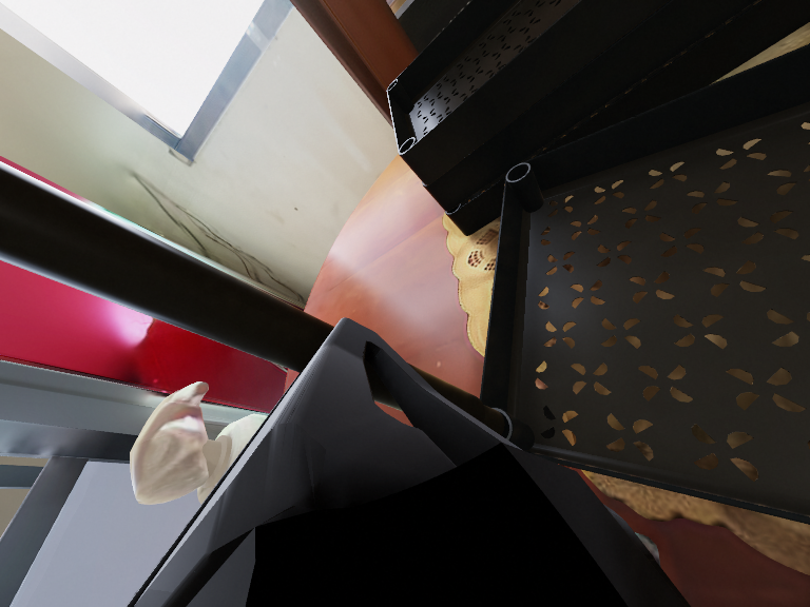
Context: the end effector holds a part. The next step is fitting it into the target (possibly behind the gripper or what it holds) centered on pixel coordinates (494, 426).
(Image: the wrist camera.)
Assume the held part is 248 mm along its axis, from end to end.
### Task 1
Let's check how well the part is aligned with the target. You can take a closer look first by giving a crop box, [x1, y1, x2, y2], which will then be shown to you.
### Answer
[430, 360, 540, 470]
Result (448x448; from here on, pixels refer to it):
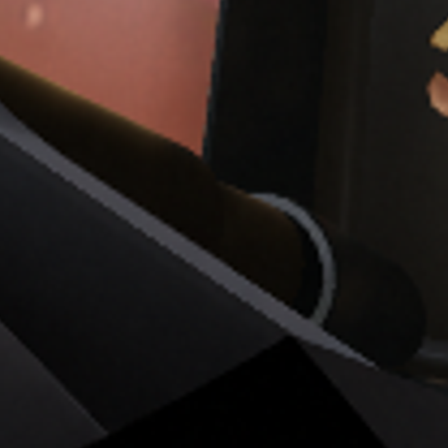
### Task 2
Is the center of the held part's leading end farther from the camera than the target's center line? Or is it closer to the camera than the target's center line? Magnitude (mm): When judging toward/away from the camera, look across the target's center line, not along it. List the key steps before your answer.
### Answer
Leading end at [253, 264], target at [260, 271]
Gap along the axis ≈ 1.8 mm
Pushed straight in, it lands at [260, 266]
Its miss has a component of 0.9 px farther from the camera
Scale that way ≈ 8.62 px/mm
Offset = 0.9 / 8.62 = 0.1 mm
Answer: 0.1 mm farther
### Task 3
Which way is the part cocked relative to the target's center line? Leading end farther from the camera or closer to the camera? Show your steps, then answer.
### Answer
Leading end at [253, 264]
10 mm back along its center line: [200, 240]
If it were straight, that would be at [215, 248]
The difference has a component of 17.6 px farther from the camera
At about 8.76 px/mm, that's 17.6 / 8.76 = 2.0 mm
Its rear end leans asin(2.0 / 10) = 12° that way, so its leading end points closer to the camera
Answer: Closer
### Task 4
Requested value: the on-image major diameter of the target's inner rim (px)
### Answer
132
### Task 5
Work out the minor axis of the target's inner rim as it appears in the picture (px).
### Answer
115
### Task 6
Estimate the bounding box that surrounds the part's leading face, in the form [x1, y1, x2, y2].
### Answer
[204, 202, 307, 328]
